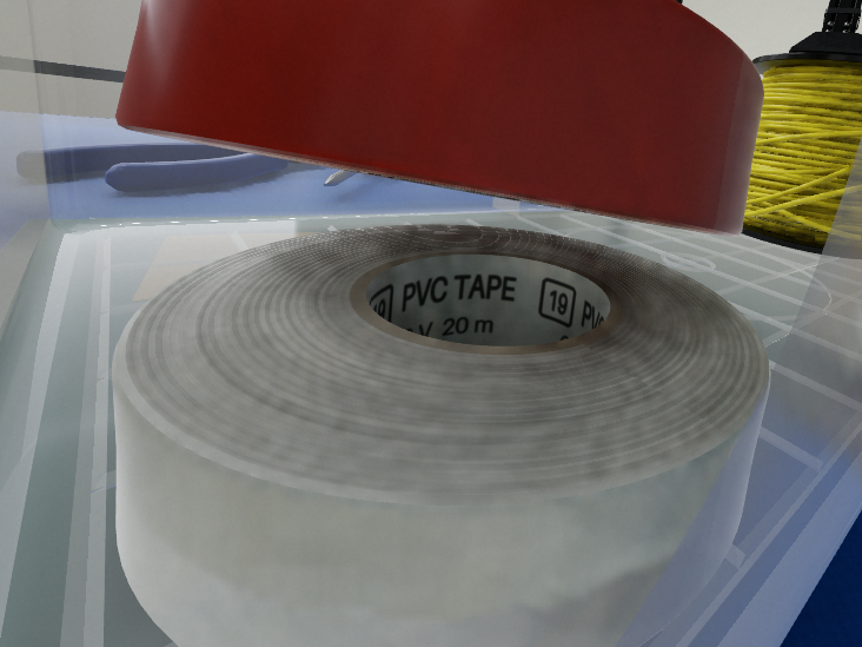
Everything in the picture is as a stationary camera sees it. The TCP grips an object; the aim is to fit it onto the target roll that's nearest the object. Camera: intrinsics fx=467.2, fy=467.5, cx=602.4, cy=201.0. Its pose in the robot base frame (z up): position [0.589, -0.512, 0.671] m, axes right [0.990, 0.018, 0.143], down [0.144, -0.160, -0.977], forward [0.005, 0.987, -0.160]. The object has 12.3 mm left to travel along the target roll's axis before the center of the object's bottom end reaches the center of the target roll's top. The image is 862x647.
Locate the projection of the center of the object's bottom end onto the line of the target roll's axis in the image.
[505, 202]

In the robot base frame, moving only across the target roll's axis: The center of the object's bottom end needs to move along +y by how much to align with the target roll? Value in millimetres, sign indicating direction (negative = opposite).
-4.0

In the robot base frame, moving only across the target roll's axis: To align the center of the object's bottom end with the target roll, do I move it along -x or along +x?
+x

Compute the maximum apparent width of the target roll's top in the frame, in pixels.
663

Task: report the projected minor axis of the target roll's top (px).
280

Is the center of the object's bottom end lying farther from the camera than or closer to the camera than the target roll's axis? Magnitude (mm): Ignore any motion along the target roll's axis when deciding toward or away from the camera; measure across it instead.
5.0 mm farther

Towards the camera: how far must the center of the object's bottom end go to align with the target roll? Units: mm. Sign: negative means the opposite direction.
5.0

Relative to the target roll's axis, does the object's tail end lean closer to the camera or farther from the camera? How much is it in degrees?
11 degrees farther

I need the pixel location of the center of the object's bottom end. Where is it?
[478, 193]

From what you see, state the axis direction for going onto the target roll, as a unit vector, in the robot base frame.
[0.00, 0.00, -1.00]

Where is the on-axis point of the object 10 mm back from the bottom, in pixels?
[491, 124]

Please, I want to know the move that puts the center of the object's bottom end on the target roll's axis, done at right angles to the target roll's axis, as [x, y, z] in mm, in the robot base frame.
[4.8, -4.0, 0.0]

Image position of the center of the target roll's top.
[495, 289]

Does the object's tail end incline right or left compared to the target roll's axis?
Right

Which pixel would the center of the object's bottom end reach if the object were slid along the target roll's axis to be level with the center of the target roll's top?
[470, 275]
